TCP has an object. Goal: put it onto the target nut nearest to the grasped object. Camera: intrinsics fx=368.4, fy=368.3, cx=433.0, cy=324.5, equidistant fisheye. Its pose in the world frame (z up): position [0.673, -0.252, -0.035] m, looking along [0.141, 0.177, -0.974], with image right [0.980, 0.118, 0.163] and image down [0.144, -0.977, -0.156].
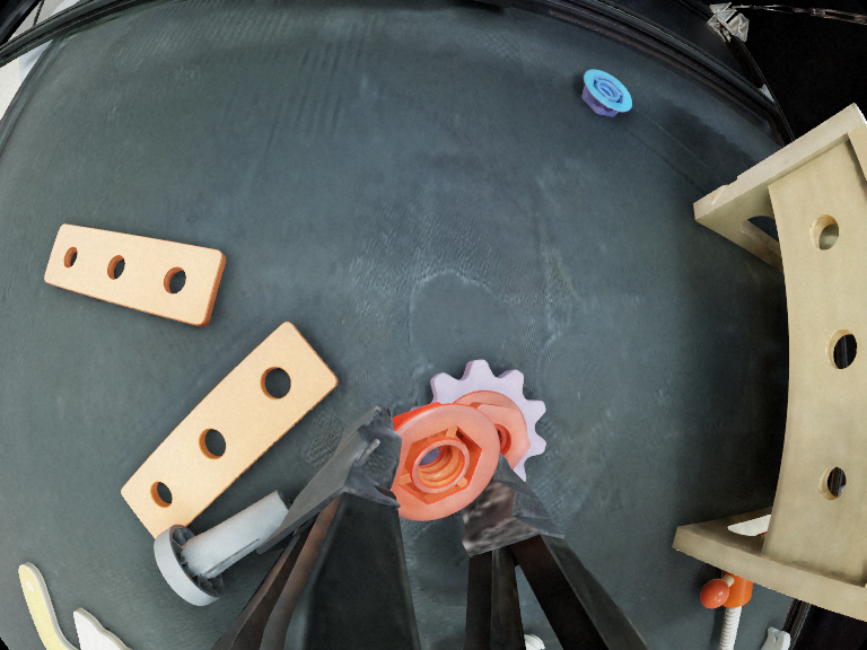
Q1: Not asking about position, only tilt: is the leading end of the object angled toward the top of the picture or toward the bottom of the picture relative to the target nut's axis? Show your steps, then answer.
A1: Leading end at (423,445)
10 mm back along its center line: (438,463)
If it were straight, that would be at (428,452)
The difference has a component of 12.1 px toward the bottom of the picture
At about 3.78 px/mm, that's 12.1 / 3.78 = 3.2 mm
Its back end leans asin(3.2 / 10) = 19° that way, so its leading end points toward the top of the picture
Final answer: up
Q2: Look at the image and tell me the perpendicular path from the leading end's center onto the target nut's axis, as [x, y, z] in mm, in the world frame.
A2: [25.9, 0.6, 0.0]
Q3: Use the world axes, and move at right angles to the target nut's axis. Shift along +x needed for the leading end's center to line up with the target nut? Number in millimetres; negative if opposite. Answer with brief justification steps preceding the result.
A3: Move right ≈ 25.8 mm, along [0.99, 0.12, 0.00]
Move toward the bottom of the picture ≈ 2.5 mm, along [0.12, -0.99, 0.00]
x: 25.8 × 0.99 + 2.5 × 0.12 = 25.8 mm
Final answer: 25.8
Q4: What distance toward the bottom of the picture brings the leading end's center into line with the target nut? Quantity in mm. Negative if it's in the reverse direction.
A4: 2.5
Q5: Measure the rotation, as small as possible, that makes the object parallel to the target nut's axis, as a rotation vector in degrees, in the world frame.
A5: [-17, -17, 0]
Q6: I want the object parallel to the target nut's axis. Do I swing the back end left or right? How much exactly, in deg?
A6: 15° left
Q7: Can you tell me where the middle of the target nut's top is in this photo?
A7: (493,442)
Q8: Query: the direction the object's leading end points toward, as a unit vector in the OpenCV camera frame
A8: [-0.40, -0.18, 0.90]
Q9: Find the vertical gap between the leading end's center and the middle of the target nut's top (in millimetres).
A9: 15.4
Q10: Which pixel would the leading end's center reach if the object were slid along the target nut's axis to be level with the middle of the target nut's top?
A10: (416,437)
